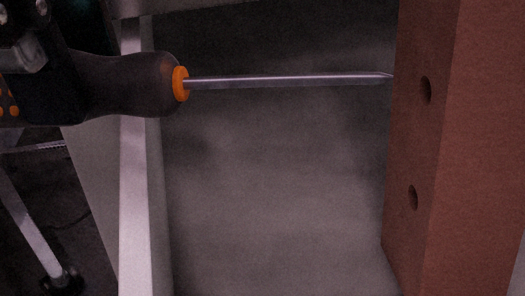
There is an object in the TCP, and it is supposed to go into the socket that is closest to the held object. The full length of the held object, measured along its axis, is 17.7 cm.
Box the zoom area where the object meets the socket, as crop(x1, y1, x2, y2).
crop(270, 0, 440, 170)
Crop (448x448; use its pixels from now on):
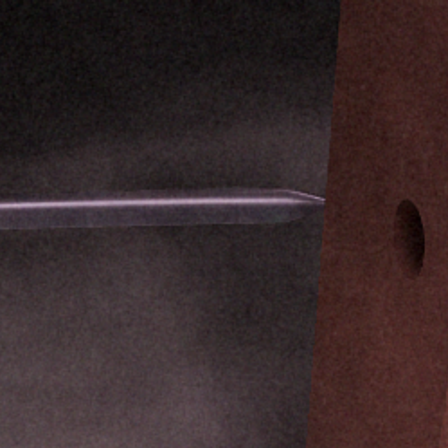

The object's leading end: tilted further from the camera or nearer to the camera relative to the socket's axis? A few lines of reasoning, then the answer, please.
If it were straight, the object would be seen about 71° from end-on
It's seen about 88° from end-on
Its tail end leans 88 - 71 = 17° further from the camera, so its leading end points nearer to the camera
Answer: nearer

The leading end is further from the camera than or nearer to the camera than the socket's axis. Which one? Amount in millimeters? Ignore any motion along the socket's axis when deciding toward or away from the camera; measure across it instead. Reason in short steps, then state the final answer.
Leading end at (324, 203), socket at (408, 239)
Gap along the axis ≈ 8.9 mm
Pushed straight in, it lands at (396, 194)
Its miss has a component of 8.6 px further from the camera
Scale that way ≈ 3.22 px/mm
Offset = 8.6 / 3.22 = 2.7 mm
Answer: further, 2.7 mm

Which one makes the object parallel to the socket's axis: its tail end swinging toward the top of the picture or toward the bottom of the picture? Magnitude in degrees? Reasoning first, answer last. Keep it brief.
Leading end at (324, 203)
30 mm back along its center line: (77, 212)
If it were straight, that would be at (79, 231)
The difference has a component of 19.9 px toward the top of the picture
At about 8.29 px/mm, that's 19.9 / 8.29 = 2.4 mm
Its tail end leans asin(2.4 / 30) = 5° that way, so its leading end points toward the bottom of the picture
Answer: down, 5°
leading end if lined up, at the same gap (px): (336, 248)
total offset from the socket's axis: 6.1 mm
